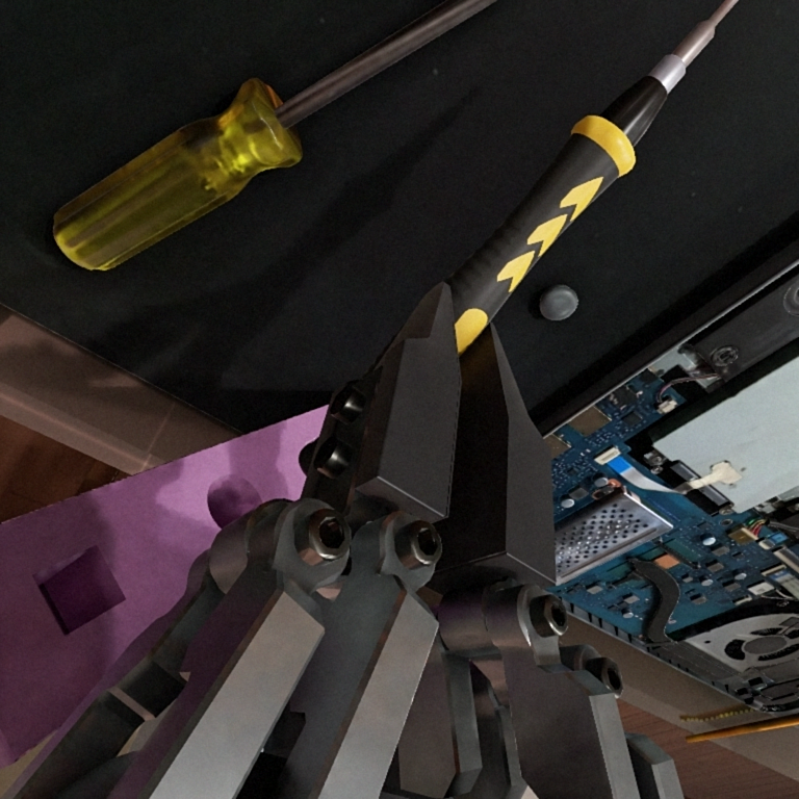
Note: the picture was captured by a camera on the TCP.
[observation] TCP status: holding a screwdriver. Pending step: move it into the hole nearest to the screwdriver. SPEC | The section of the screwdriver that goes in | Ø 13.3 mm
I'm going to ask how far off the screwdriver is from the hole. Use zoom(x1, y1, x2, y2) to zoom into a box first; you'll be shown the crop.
zoom(180, 420, 360, 600)
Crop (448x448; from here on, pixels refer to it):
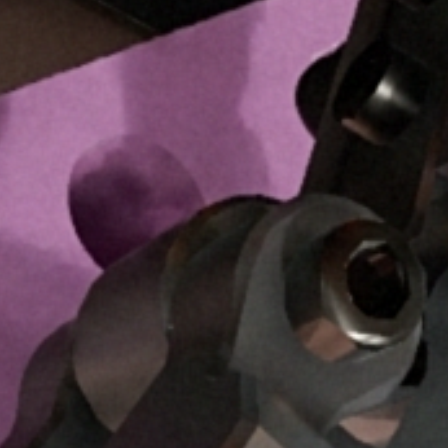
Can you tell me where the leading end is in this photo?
[336, 134]
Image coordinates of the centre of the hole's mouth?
[141, 210]
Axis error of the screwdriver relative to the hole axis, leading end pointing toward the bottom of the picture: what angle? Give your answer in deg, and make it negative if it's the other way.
15.8
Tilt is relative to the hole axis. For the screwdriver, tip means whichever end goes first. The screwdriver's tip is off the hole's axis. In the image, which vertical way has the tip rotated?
Down
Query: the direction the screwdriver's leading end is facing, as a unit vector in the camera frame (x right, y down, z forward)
[-0.65, 0.73, 0.23]
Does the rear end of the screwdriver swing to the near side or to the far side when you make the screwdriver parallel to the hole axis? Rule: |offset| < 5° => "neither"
Near side
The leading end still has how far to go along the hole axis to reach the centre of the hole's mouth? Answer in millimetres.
27.2 mm
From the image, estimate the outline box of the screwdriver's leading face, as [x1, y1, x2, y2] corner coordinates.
[286, 90, 384, 179]
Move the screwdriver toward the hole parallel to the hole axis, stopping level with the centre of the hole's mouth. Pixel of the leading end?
[164, 238]
